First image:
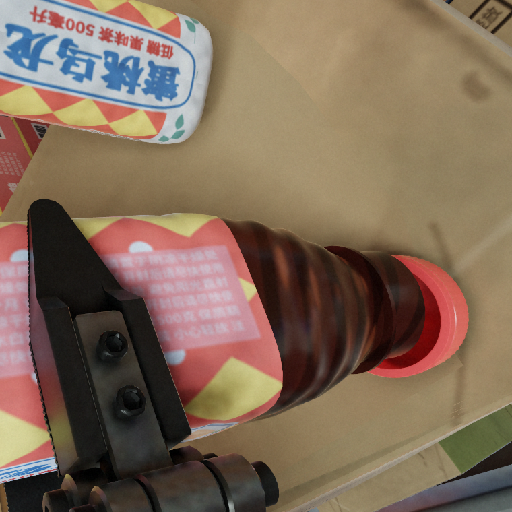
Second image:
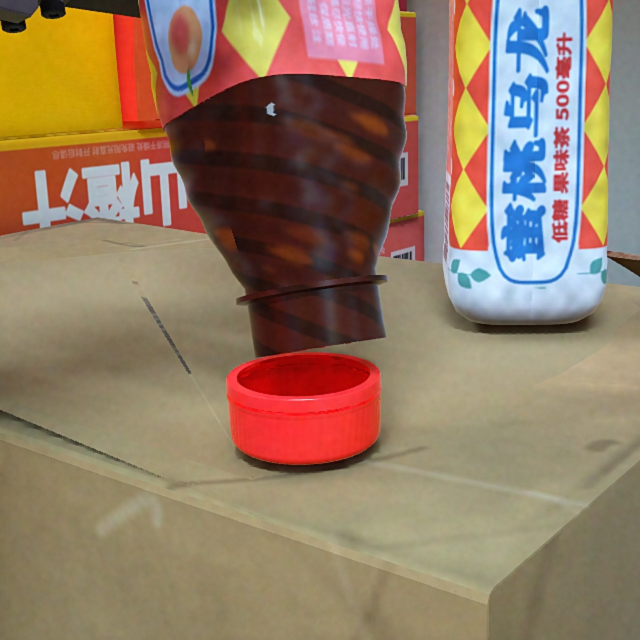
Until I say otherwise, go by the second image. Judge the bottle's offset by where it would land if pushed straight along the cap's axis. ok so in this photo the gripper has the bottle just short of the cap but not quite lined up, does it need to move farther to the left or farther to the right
farther to the left
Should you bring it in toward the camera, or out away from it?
Out away from it
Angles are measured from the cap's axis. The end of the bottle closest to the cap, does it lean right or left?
It leans right.
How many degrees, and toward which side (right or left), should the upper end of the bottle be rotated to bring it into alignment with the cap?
7° to the right
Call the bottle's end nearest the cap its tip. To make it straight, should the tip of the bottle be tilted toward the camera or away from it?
The tip should be tilted 17° away from the camera.
